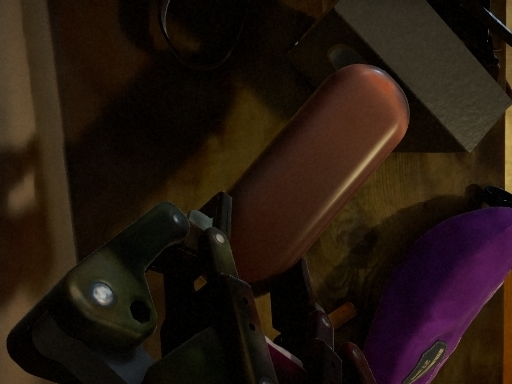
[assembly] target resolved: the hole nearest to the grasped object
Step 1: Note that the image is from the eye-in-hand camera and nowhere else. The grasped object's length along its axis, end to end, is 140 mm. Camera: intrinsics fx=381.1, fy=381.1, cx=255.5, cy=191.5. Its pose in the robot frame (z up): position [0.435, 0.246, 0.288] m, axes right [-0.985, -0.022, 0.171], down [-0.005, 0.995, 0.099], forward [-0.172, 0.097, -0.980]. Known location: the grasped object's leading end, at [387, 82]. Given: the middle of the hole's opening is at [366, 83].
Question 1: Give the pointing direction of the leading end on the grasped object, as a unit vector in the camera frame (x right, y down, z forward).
[0.66, -0.75, 0.05]

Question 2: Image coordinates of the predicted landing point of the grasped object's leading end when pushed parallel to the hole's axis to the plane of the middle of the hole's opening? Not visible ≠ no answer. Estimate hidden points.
[391, 76]

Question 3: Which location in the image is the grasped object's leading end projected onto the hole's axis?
[362, 87]

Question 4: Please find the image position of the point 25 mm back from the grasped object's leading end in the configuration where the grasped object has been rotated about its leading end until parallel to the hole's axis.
[356, 117]

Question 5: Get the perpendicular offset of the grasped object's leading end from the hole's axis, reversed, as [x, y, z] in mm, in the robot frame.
[1.7, -1.4, -26.5]

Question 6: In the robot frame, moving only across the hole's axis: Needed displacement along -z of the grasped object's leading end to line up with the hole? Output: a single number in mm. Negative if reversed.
26.5

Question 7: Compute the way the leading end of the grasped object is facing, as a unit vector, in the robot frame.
[-0.65, -0.76, -0.01]

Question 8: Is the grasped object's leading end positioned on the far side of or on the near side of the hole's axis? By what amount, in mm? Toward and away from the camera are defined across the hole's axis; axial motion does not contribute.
25.2 mm to the near side

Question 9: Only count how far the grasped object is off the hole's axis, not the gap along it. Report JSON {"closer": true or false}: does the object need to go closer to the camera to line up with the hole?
{"closer": false}

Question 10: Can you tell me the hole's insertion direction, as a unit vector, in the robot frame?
[-0.65, -0.76, 0.00]
